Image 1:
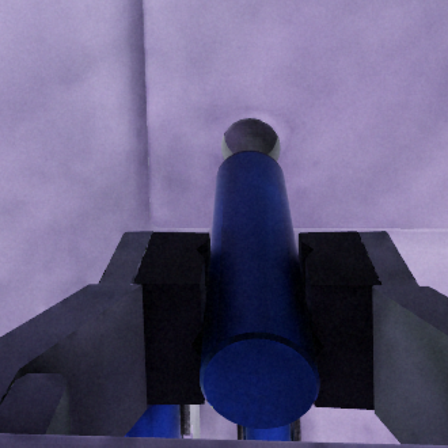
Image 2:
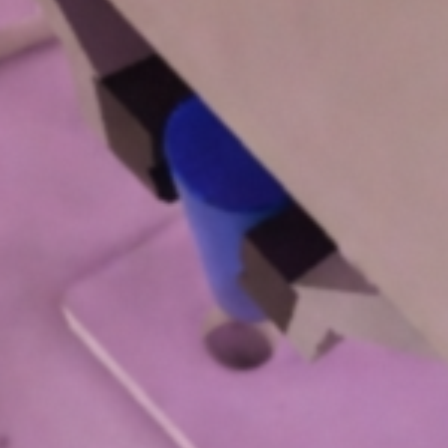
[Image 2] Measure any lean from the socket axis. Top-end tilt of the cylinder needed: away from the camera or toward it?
The top end needs tilting 9° away from the camera.
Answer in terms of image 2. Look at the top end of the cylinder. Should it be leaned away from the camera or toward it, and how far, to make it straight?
Away from the camera, 9 degrees
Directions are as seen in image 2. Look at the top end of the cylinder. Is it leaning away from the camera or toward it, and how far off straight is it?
Toward the camera, 9 degrees
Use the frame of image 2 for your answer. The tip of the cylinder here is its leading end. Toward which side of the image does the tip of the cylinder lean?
Right
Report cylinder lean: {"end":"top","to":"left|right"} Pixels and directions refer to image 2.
{"end":"top","to":"left"}
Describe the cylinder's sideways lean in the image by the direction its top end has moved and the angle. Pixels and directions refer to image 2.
Left, 6°
